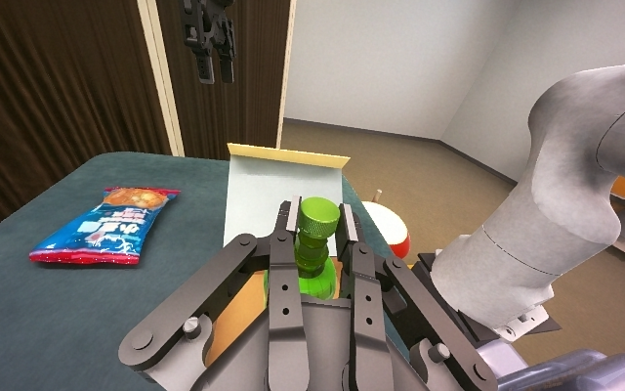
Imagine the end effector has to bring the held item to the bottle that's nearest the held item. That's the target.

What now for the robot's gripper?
Shift the held item 2 mm nearer to the camera. Then guide it straight on.
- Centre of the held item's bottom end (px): [316, 224]
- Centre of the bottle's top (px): [312, 237]
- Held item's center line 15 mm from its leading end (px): [320, 208]
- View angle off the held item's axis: 49 deg
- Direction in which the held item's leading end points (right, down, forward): [-0.19, 0.81, 0.55]
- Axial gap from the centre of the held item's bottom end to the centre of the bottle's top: 13 mm
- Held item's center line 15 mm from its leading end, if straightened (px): [320, 209]
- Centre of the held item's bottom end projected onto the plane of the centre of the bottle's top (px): [312, 235]
